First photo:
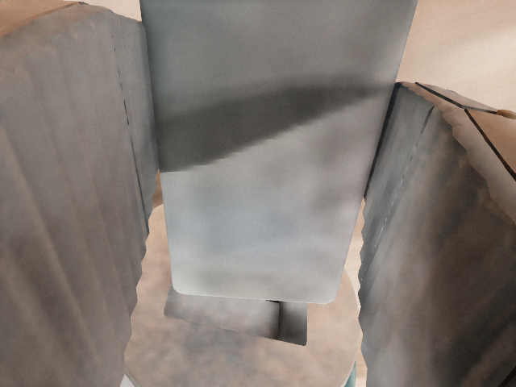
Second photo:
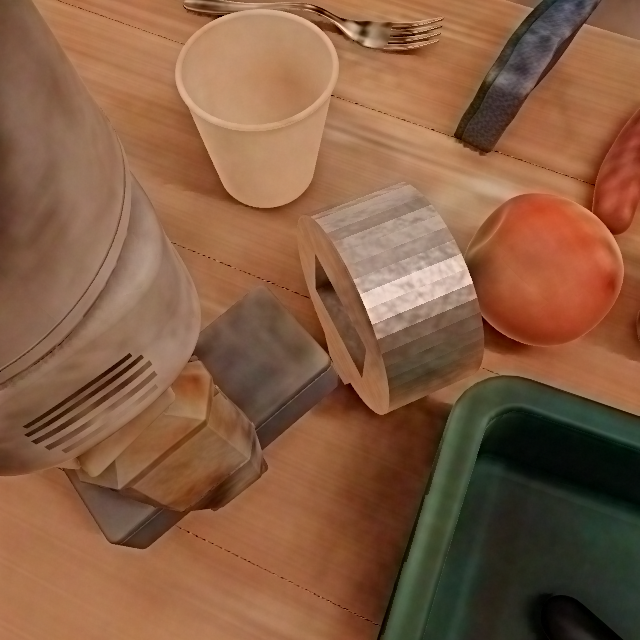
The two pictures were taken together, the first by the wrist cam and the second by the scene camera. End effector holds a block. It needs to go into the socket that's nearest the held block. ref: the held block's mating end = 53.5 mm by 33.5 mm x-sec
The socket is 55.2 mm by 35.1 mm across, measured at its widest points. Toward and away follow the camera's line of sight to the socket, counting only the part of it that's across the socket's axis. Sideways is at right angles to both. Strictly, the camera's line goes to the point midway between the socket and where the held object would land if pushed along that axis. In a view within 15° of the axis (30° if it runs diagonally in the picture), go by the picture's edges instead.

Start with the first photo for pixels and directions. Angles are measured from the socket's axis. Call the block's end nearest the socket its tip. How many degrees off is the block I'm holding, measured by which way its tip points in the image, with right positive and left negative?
17°

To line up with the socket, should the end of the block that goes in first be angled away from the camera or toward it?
away
